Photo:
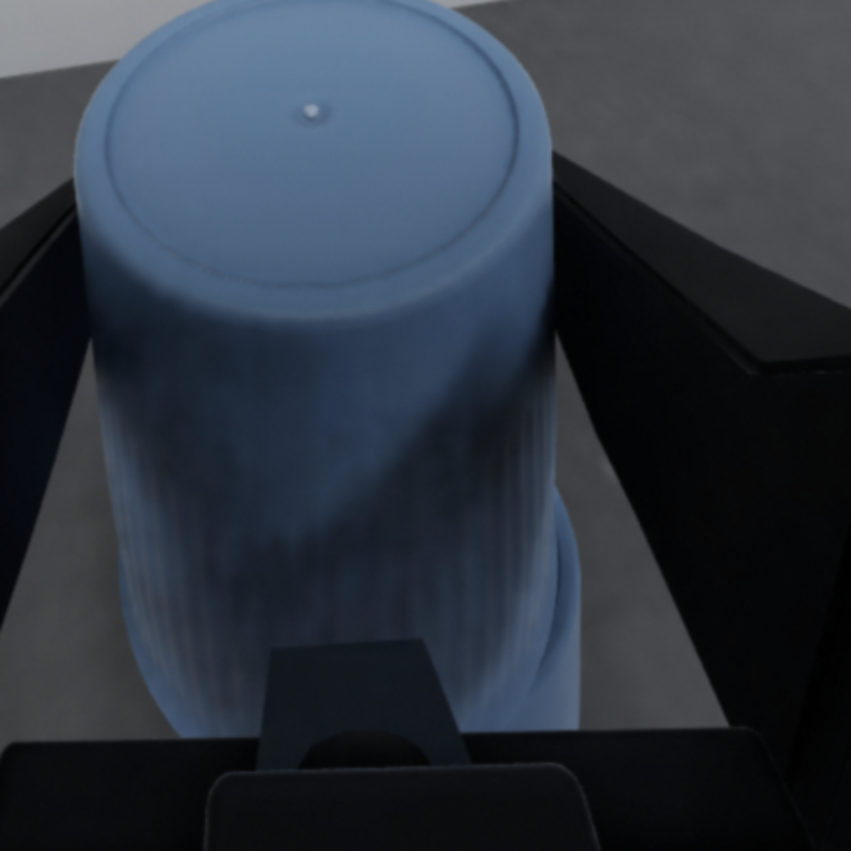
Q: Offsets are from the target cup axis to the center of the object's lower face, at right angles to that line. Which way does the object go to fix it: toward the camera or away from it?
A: Away from the camera, 2.6 mm.

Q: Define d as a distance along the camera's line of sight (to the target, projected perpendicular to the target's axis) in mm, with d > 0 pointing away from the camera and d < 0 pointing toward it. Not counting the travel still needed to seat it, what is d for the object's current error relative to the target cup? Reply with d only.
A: -2.6

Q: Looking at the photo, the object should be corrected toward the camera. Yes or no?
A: No

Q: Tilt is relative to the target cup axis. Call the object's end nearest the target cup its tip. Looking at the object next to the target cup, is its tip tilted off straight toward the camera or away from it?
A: Its tip is tilted off away from the camera.

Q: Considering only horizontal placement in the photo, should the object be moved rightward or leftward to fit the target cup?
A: It should be moved rightward.
